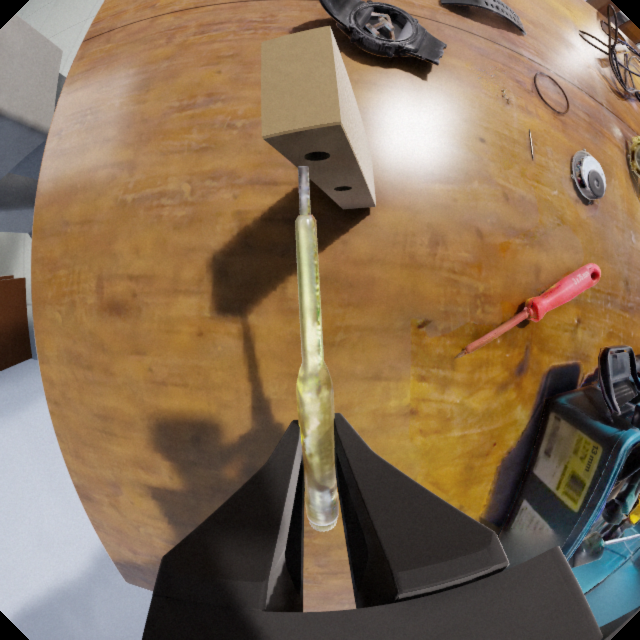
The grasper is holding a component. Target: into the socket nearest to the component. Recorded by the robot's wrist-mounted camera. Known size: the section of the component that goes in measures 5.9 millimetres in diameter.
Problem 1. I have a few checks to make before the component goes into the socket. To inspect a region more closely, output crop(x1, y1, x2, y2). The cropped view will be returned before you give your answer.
crop(240, 110, 410, 280)
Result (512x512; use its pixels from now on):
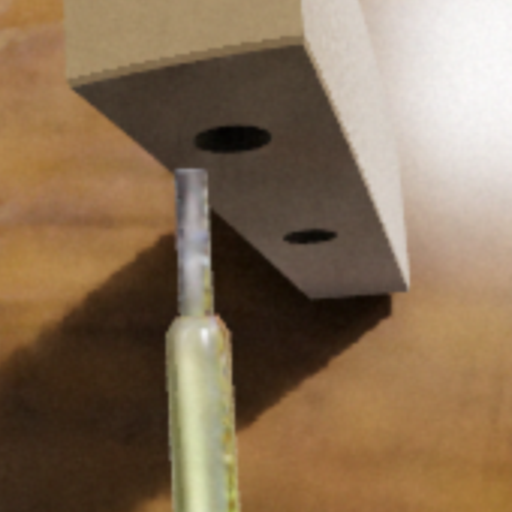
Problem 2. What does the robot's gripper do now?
Swing the component's tail end 8 degrees toward the viewer, pivoting on its leading end. Shift the component 4 mm to the right and 1 mm toward the viewer. Then guide it straight in.
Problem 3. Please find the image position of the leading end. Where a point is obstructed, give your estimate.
(190, 169)
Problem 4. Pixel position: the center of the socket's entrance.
(232, 139)
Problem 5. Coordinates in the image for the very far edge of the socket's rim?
(232, 152)
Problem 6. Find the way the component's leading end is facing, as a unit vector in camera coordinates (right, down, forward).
[-0.04, -0.95, -0.31]
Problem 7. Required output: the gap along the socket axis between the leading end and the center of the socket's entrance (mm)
2 mm
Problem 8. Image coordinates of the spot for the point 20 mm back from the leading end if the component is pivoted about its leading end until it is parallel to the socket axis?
(203, 380)
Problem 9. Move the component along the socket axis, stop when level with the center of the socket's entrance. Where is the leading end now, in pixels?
(188, 148)
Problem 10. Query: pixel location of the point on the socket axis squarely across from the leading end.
(233, 161)
